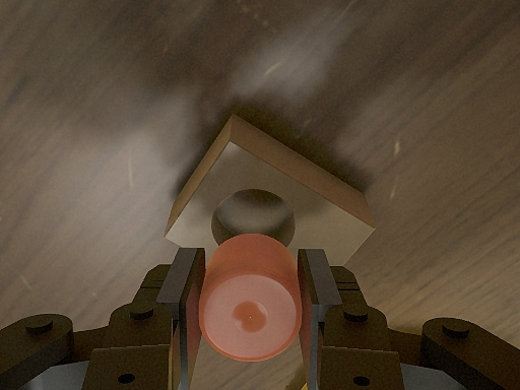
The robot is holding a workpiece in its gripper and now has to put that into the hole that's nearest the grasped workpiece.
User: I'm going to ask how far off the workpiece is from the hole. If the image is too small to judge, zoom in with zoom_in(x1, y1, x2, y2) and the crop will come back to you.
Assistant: zoom_in(160, 160, 390, 390)
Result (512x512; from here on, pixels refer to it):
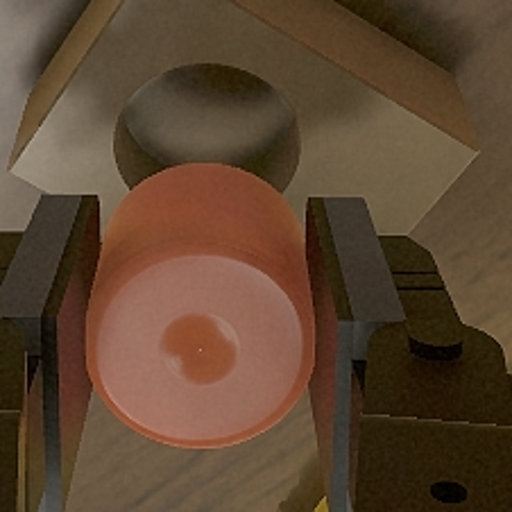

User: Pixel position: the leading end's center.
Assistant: [204, 259]

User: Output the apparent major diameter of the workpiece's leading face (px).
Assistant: 206 px

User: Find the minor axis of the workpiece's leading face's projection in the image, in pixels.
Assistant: 189 px

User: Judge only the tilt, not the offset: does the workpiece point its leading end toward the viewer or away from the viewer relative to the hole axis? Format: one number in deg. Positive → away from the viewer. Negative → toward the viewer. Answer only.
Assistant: +11

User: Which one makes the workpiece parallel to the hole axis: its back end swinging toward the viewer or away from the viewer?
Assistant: away

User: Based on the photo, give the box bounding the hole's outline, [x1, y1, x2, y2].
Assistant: [113, 63, 300, 226]

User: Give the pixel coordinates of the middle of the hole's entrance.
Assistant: [207, 147]

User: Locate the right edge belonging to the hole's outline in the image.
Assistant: [300, 149]

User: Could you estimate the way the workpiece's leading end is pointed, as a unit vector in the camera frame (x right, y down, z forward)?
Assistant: [0.01, -0.27, 0.96]

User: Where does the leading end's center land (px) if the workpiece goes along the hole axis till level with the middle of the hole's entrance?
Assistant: [207, 158]

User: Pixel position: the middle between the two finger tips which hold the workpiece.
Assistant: [202, 290]

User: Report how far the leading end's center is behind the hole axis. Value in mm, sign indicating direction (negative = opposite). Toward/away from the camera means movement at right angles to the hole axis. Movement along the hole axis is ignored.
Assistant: +2

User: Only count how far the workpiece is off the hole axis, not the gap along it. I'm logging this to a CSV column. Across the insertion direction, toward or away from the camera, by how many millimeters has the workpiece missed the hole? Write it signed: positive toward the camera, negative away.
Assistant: -2

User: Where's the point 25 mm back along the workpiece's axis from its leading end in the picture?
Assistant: [199, 350]

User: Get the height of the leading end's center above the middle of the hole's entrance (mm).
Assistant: 26 mm

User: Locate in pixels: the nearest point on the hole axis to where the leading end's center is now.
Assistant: [204, 247]
